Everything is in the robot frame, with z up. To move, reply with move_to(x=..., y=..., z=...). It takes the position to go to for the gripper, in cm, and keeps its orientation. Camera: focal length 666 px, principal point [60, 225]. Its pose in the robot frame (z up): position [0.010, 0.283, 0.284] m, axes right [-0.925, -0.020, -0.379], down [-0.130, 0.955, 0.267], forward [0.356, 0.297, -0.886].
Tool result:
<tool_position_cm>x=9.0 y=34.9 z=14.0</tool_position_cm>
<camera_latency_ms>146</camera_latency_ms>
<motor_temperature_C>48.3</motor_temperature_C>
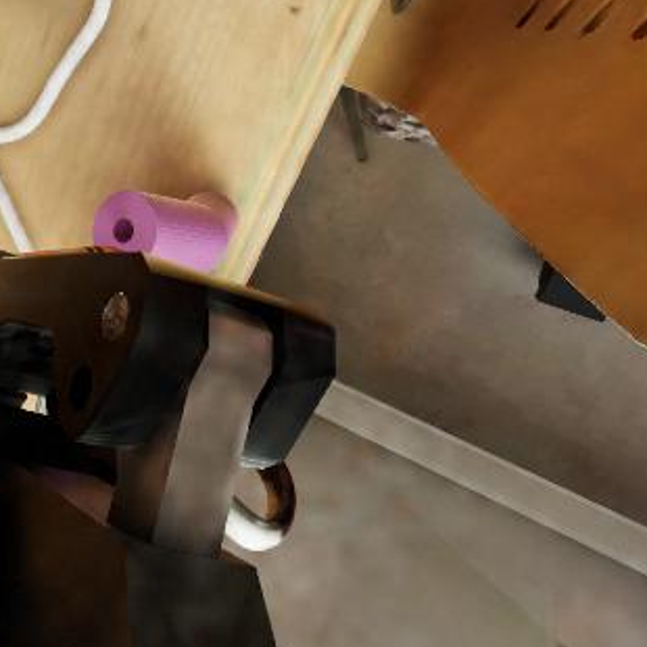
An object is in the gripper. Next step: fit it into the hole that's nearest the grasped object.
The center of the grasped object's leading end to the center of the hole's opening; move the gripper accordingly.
move_to(x=9.3, y=34.3, z=13.3)
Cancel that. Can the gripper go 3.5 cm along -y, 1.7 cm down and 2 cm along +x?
move_to(x=11.0, y=31.4, z=12.3)
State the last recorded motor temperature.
48.3 C
